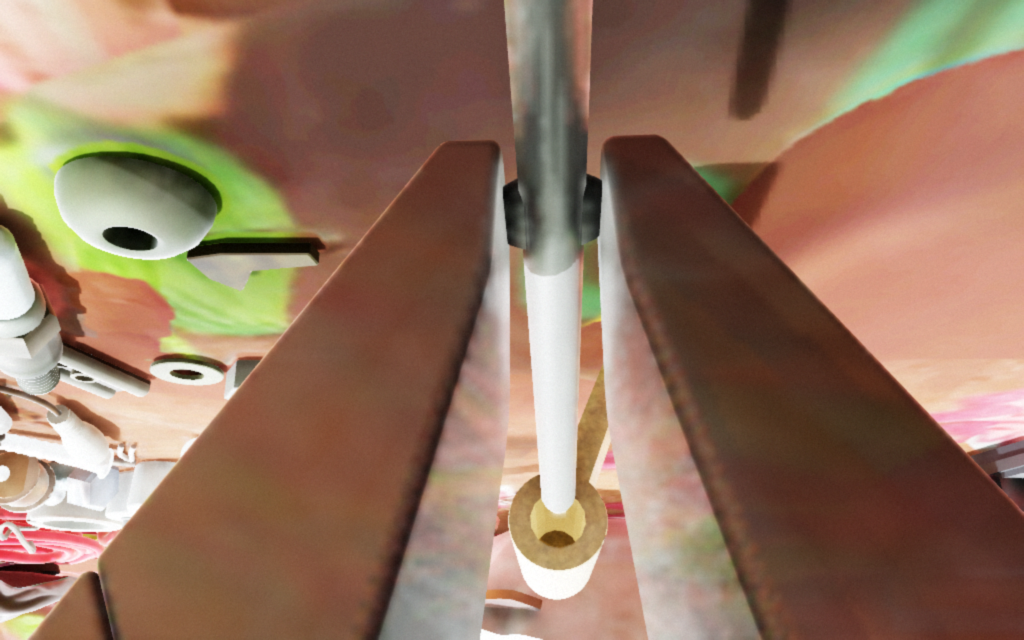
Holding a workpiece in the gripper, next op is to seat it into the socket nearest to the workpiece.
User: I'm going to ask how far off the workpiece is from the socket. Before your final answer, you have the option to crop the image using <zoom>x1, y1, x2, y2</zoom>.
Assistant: <zoom>490, 440, 650, 600</zoom>
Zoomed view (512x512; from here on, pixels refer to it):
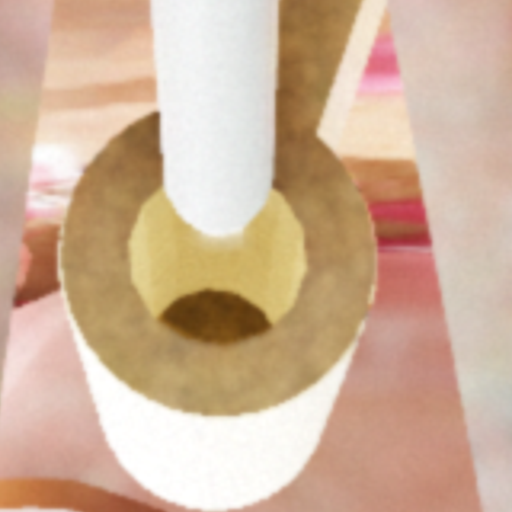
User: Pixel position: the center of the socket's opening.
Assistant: (217, 254)
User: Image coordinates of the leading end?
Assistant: (218, 205)
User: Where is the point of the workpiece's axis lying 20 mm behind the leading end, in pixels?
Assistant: (215, 40)
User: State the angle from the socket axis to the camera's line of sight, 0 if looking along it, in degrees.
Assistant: 9°
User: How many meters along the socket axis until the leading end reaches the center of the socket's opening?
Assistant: Hard to tell when looking along the axis: roughly 0.004 to 0.018 m. A side view would help.
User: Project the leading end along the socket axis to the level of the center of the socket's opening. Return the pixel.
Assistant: (216, 253)
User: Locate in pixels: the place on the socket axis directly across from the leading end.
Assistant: (219, 206)
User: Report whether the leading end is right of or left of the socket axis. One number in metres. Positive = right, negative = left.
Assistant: 0.000
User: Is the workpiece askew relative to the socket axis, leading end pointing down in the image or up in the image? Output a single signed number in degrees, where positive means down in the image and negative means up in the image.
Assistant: +7
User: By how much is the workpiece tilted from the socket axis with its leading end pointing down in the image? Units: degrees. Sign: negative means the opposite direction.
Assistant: +7
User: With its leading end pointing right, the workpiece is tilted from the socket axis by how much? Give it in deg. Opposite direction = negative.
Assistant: +1
